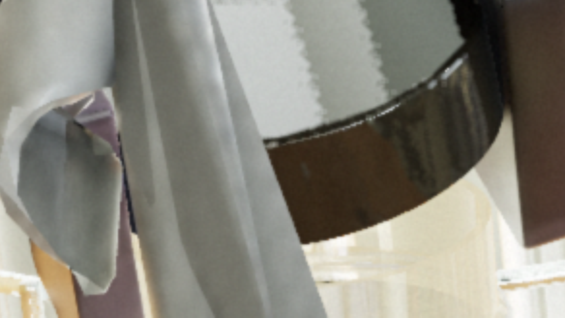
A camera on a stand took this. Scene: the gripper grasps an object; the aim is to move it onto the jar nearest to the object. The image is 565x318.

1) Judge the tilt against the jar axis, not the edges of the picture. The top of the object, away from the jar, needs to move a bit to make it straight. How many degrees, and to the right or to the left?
6.3° to the right
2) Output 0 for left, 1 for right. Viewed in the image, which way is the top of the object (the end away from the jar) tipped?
0
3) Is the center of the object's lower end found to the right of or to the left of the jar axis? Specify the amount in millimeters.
left, 0.4 mm
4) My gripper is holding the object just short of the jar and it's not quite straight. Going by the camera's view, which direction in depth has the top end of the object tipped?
Toward the camera
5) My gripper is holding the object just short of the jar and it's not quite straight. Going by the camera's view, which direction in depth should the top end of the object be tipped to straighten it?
Away from the camera
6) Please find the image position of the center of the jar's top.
(307, 222)
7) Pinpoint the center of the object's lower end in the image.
(296, 142)
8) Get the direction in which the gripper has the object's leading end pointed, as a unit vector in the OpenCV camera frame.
[0.22, 0.88, 0.43]
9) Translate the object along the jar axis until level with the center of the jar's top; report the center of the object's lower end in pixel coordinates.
(303, 222)
